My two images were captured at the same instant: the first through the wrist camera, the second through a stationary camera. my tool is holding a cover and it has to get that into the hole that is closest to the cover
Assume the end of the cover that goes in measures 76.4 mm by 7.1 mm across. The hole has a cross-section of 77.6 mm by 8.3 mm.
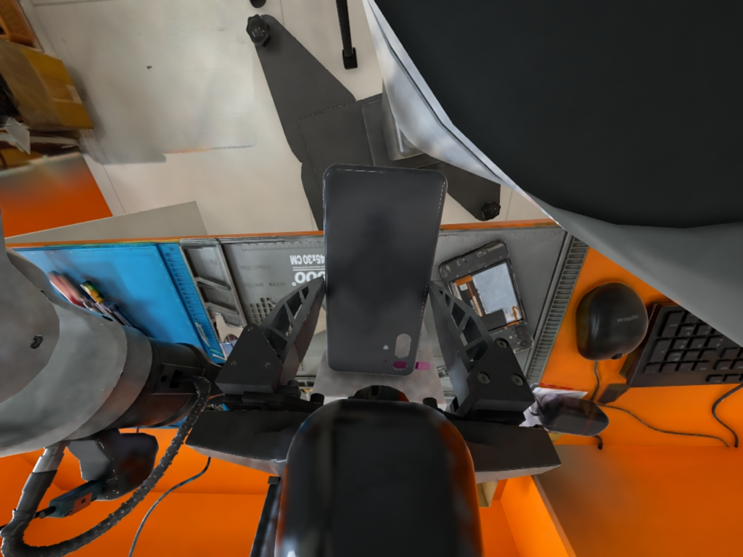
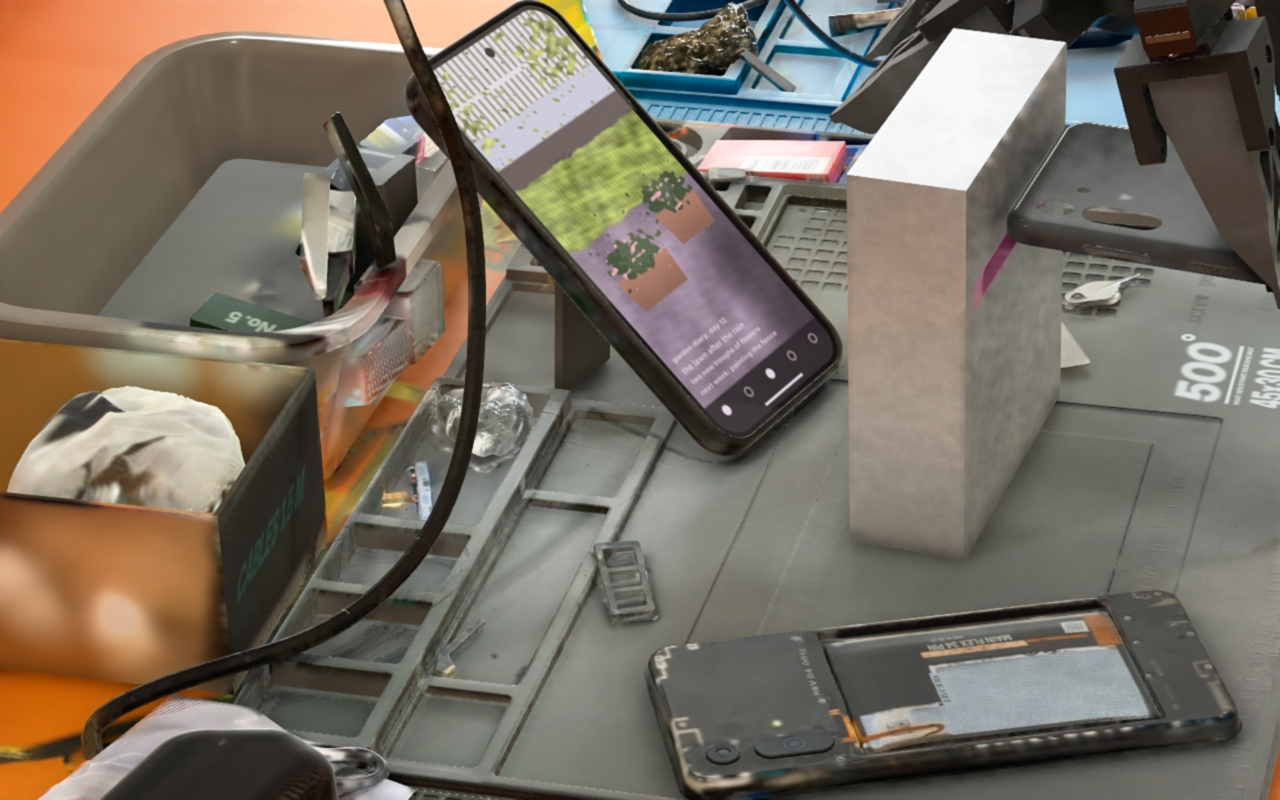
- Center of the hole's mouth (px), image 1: [378, 362]
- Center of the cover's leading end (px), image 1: [370, 372]
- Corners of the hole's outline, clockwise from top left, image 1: [338, 356], [419, 362], [420, 368], [337, 363]
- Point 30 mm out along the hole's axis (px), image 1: [381, 337]
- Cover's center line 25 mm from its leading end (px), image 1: [372, 350]
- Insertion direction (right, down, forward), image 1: [-0.06, 0.90, 0.44]
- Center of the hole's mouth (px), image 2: [1018, 227]
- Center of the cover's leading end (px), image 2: [1033, 176]
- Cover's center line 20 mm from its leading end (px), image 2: [1096, 187]
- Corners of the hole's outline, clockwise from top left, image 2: [1052, 162], [1052, 185], [982, 296], [982, 271]
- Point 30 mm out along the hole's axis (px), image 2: [1112, 240]
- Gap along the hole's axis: 2.4 mm
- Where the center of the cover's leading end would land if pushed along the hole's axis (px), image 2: [1025, 175]
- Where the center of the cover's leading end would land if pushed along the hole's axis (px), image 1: [370, 374]
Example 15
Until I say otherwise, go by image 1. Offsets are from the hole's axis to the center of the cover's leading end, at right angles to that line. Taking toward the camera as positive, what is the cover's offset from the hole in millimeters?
14.5 mm
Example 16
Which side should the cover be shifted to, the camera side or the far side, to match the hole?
The far side, 14.5 mm.
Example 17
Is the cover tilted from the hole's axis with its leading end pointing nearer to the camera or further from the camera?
Nearer
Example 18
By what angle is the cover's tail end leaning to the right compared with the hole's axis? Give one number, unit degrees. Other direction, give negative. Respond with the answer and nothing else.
0
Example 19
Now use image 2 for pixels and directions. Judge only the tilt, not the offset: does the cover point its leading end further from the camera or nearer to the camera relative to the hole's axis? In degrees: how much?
1° nearer
